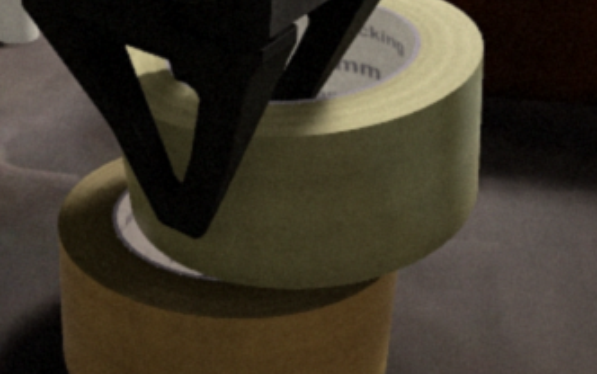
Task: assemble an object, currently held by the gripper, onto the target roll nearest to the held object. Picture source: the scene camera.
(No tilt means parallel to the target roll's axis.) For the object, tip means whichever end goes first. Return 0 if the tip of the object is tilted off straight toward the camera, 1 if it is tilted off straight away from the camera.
1
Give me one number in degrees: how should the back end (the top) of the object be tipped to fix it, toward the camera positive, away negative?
-5.4°
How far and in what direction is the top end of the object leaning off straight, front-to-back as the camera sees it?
5.4° toward the camera
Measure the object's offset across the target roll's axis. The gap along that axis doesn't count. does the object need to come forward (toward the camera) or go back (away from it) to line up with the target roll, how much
forward, 5.0 mm
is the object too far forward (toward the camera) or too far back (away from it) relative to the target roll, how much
too far back, 5.0 mm
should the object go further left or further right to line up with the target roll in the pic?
further left
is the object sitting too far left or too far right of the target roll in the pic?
too far right
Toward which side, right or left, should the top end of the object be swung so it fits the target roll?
right
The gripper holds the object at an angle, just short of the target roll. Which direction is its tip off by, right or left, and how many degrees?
Right, 7.1 degrees
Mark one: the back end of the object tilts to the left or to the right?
left
